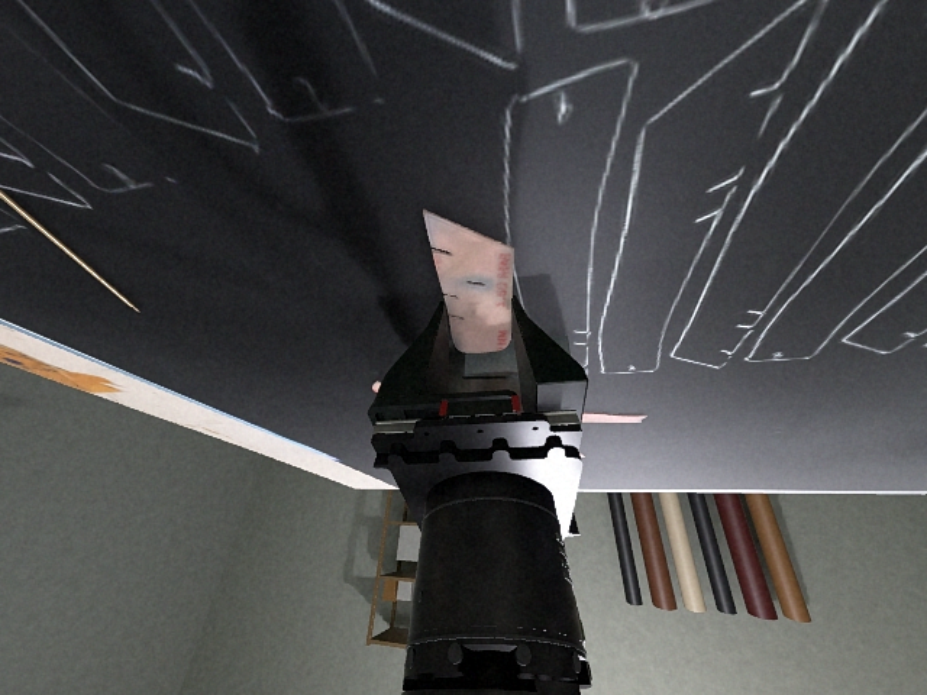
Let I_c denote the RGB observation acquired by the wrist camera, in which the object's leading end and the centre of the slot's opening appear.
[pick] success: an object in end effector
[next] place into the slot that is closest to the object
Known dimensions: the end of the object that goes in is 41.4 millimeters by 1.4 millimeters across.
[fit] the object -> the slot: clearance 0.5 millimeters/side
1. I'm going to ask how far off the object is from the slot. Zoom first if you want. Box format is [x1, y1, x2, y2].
[360, 180, 610, 430]
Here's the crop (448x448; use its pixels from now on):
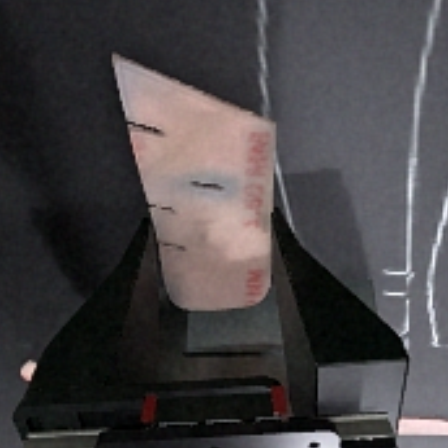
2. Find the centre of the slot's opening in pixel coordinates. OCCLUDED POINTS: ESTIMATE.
(232, 353)
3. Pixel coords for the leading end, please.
(223, 308)
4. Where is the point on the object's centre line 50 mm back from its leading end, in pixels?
(204, 216)
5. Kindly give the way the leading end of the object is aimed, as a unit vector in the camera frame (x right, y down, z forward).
[0.18, 0.63, 0.76]
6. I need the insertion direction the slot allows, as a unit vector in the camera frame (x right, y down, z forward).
[0.18, 0.57, 0.81]
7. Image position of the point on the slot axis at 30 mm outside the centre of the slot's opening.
(223, 314)
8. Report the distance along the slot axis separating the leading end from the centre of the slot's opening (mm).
12.8 mm
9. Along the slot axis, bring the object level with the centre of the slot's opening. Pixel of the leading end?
(226, 324)
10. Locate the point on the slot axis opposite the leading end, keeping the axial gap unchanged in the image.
(229, 338)
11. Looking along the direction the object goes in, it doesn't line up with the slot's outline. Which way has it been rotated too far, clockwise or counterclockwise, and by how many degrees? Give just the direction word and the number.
counterclockwise 4
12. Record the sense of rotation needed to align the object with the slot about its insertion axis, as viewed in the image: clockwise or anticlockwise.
clockwise
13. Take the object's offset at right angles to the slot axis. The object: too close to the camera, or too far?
Too far
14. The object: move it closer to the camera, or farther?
Closer
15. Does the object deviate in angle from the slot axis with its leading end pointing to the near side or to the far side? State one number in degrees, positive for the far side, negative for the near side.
-5
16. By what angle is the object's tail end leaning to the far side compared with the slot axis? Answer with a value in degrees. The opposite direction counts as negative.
5
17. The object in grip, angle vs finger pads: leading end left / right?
right
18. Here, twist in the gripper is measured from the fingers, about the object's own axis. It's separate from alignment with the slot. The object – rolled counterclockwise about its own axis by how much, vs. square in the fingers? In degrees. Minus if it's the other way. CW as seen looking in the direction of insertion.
-2
